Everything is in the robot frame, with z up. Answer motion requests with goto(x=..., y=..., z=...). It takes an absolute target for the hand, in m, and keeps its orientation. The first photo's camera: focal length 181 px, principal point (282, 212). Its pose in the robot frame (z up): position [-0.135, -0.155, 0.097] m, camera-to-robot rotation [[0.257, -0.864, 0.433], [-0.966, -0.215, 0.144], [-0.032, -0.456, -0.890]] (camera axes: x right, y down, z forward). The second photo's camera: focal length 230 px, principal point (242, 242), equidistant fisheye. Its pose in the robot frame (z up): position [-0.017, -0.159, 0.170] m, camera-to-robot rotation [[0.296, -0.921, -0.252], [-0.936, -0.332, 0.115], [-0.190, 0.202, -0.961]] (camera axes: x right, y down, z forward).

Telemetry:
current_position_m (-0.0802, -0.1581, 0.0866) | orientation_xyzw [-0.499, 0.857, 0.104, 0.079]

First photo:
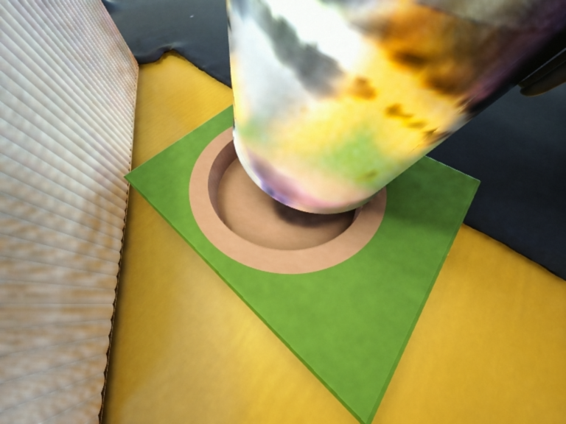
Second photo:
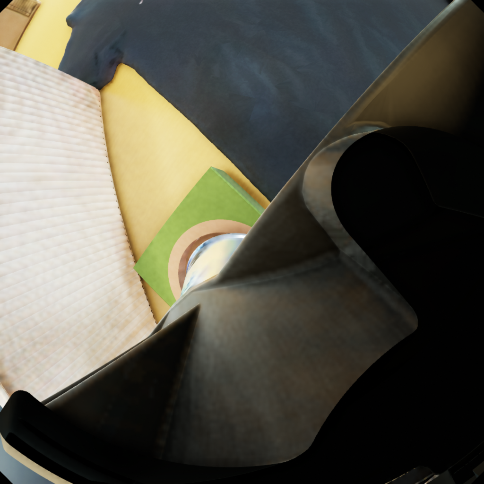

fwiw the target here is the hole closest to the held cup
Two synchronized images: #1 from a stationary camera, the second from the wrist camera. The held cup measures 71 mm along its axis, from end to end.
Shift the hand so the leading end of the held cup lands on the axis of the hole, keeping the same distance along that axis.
goto(x=-0.0913, y=-0.1479, z=0.0866)
